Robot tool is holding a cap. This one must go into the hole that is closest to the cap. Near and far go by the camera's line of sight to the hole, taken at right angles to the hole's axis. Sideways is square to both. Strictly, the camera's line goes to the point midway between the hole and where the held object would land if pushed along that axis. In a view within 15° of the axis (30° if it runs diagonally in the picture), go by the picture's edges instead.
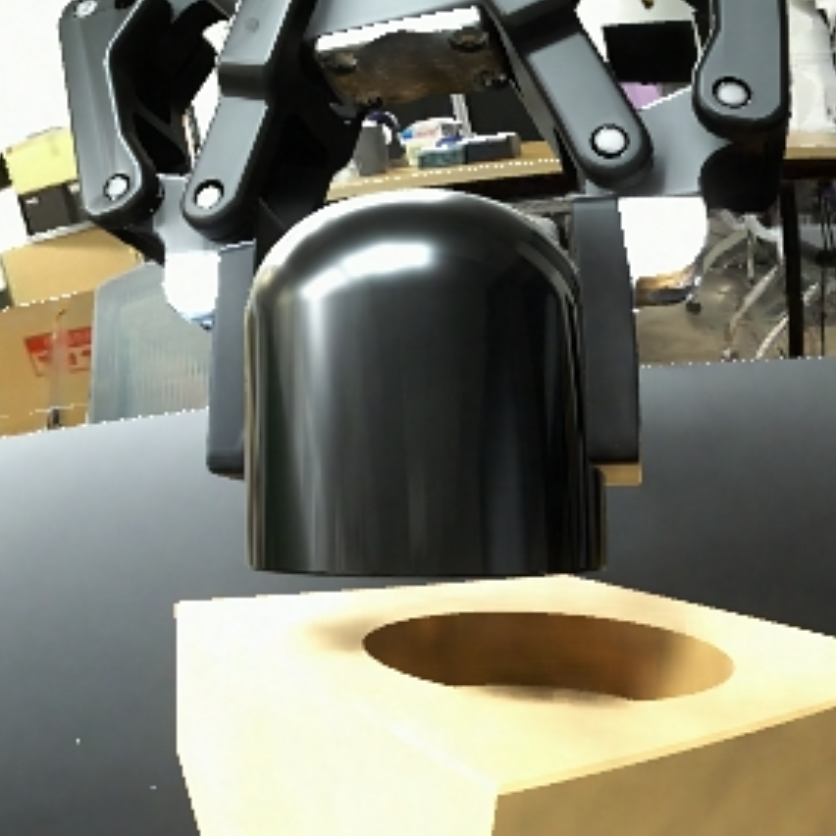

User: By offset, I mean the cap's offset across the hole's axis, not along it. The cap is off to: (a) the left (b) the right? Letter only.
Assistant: a
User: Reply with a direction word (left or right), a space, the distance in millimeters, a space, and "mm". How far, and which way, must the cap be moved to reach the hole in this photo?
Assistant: right 18.8 mm
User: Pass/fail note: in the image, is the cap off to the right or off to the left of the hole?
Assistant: Off to the left
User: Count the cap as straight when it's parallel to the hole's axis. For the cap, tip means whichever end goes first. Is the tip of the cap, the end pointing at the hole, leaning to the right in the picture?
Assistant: Yes
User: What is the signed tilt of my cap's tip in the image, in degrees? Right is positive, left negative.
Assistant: 1.9°
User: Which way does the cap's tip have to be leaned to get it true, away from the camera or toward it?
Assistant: Away
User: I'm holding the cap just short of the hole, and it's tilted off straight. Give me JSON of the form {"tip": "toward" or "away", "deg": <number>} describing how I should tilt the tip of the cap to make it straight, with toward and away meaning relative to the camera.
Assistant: {"tip": "away", "deg": 4.5}
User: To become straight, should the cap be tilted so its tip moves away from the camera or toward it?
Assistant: It should be tilted so its tip moves away from the camera.
